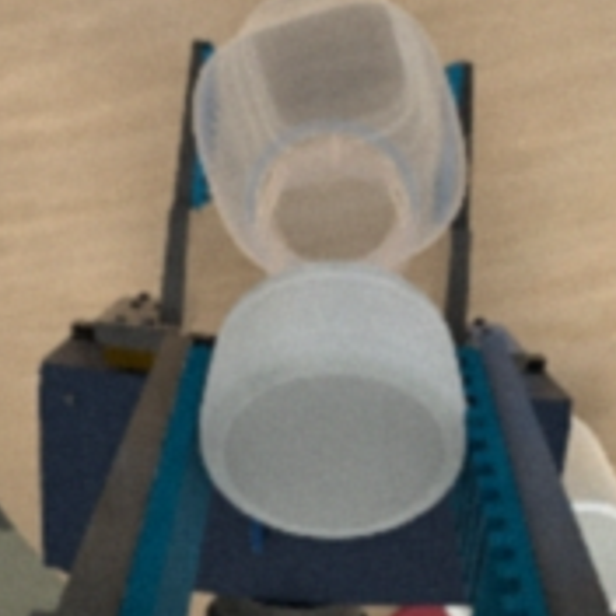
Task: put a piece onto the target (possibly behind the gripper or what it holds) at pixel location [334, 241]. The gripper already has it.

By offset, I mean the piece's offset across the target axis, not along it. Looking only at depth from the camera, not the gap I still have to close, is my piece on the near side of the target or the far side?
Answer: It's on the far side.
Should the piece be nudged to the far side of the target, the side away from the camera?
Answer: No
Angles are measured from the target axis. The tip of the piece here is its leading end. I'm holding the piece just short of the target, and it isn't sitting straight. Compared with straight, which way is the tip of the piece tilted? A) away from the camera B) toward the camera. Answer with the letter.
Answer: B
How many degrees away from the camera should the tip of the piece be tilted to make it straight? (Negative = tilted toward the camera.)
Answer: 6°
